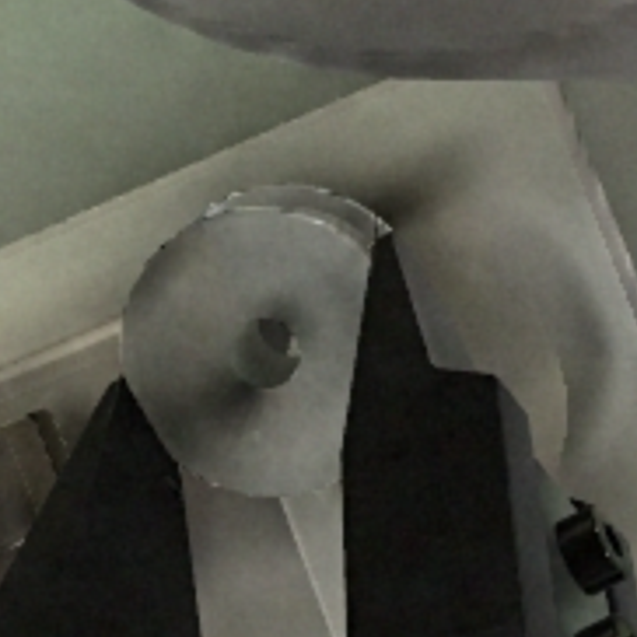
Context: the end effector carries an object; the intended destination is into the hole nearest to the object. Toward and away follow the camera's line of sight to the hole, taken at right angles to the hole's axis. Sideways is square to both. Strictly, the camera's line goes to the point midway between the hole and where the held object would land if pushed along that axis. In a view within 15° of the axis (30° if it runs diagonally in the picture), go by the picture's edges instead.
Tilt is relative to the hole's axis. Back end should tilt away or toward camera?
away
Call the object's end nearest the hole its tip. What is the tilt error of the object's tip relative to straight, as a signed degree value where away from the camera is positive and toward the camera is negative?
+6°
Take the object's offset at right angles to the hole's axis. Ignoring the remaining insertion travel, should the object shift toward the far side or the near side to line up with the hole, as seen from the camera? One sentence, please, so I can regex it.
It should shift toward the near side.
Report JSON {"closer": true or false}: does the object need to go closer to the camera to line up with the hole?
{"closer": true}
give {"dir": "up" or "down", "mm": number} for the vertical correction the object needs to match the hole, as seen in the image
{"dir": "down", "mm": 11.2}
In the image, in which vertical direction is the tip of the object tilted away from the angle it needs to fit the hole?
Up
